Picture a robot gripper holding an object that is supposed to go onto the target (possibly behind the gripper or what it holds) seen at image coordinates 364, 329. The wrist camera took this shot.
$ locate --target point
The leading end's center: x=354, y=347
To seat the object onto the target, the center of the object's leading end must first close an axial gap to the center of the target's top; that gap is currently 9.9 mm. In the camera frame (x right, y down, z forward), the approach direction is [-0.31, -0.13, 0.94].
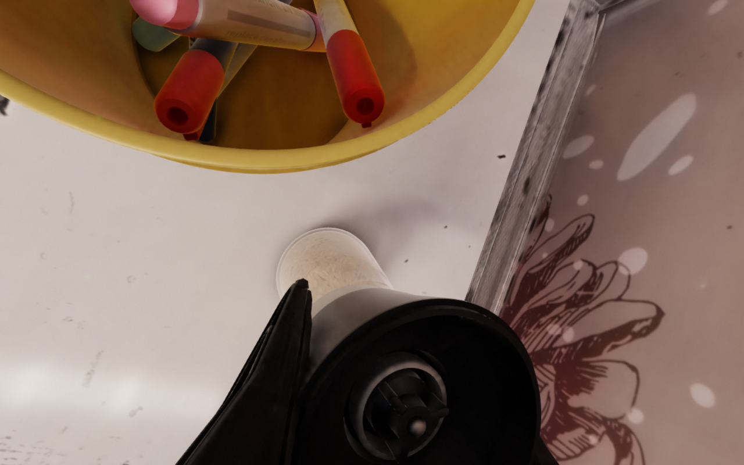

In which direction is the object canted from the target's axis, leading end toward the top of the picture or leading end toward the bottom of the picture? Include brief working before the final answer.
Leading end at x=354, y=347
50 mm back along its center line: x=419, y=431
If it were straight, that would be at x=411, y=449
The difference has a component of 15.4 px toward the top of the picture
At about 4.0 px/mm, that's 15.4 / 4.0 = 3.8 mm
Its back end leans asin(3.8 / 50) = 4° that way, so its leading end points toward the bottom of the picture
Answer: down
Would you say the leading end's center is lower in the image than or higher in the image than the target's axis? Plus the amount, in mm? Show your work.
Leading end at x=354, y=347, target at x=364, y=329
Gap along the axis ≈ 9.9 mm
Pushed straight on, it lands at x=348, y=335
Its miss has a component of 4.3 px toward the bottom of the picture
Scale that way ≈ 2.39 px/mm
Offset = 4.3 / 2.39 = 1.8 mm
Answer: lower, 1.8 mm
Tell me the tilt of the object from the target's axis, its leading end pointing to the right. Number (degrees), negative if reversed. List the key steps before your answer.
Leading end at x=354, y=347
50 mm back along its center line: x=419, y=431
If it were straight, that would be at x=411, y=449
The difference has a component of 8.4 px to the right
At about 4.17 px/mm, that's 8.4 / 4.17 = 2.0 mm
Its back end leans asin(2.0 / 50) = 2° that way, so its leading end points to the left
Answer: -2
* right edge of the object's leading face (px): x=411, y=337
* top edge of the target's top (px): x=364, y=280
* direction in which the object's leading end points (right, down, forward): [-0.34, -0.06, 0.94]
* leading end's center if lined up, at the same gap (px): x=371, y=340
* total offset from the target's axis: 6.8 mm
